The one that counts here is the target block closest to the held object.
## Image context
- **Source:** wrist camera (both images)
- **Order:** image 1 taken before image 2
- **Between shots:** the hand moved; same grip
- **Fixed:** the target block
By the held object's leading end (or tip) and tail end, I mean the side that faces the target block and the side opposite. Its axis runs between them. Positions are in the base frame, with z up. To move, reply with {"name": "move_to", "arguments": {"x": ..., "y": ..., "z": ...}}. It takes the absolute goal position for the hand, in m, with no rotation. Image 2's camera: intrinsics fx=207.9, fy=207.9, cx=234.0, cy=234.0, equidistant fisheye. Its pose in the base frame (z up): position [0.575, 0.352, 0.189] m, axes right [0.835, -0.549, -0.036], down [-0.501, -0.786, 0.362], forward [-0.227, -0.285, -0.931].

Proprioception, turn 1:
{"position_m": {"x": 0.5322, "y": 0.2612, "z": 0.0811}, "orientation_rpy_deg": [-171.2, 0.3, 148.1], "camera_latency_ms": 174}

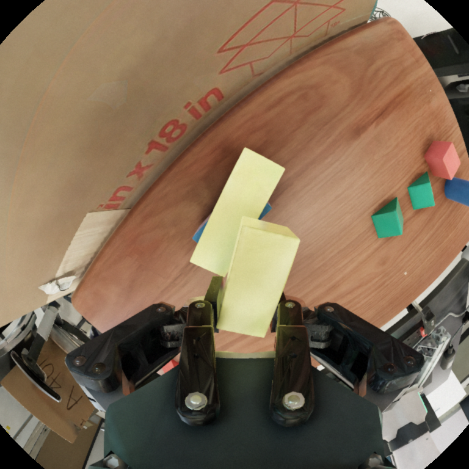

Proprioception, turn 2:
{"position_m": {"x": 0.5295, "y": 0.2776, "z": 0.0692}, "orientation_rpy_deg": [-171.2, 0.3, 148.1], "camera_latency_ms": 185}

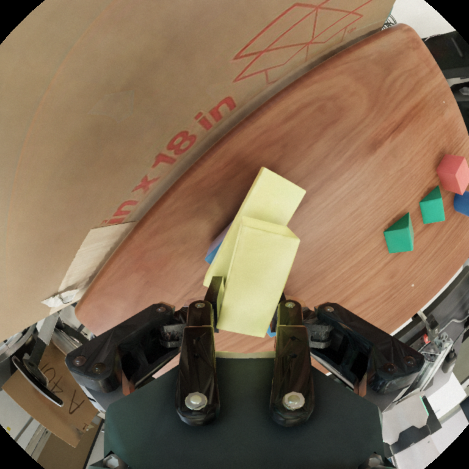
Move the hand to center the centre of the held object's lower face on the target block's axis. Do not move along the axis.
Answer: {"name": "move_to", "arguments": {"x": 0.5356, "y": 0.2893, "z": 0.0692}}
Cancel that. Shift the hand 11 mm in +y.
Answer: {"name": "move_to", "arguments": {"x": 0.5295, "y": 0.2886, "z": 0.0692}}
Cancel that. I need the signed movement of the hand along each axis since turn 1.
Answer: {"x": -0.0027, "y": 0.0164, "z": -0.0119}
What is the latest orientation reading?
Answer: [-171.2, 0.3, 148.1]
